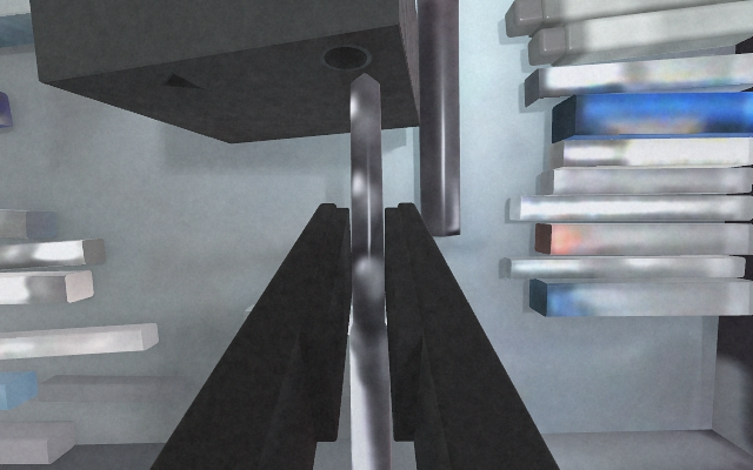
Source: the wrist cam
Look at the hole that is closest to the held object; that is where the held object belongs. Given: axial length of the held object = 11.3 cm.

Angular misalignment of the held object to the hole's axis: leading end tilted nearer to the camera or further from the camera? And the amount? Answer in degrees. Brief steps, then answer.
Leading end at (364, 74)
50 mm back along its center line: (368, 261)
If it were straight, that would be at (371, 259)
The difference has a component of 3.8 px nearer to the camera
At about 0.6 px/mm, that's 3.8 / 0.6 = 6.3 mm
Its back end leans asin(6.3 / 50) = 7° that way, so its leading end points further from the camera
So: further, 7°
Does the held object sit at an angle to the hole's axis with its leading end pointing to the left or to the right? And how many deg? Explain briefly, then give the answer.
Leading end at (364, 74)
50 mm back along its center line: (368, 261)
If it were straight, that would be at (371, 259)
The difference has a component of 4.2 px to the left
At about 3.72 px/mm, that's 4.2 / 3.72 = 1.1 mm
Its back end leans asin(1.1 / 50) = 1° that way, so its leading end points to the right
So: right, 1°
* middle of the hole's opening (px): (345, 58)
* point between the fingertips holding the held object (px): (367, 247)
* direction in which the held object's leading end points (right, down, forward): [-0.02, -1.00, 0.05]
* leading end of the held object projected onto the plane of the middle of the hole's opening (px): (364, 59)
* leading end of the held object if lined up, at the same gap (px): (346, 73)
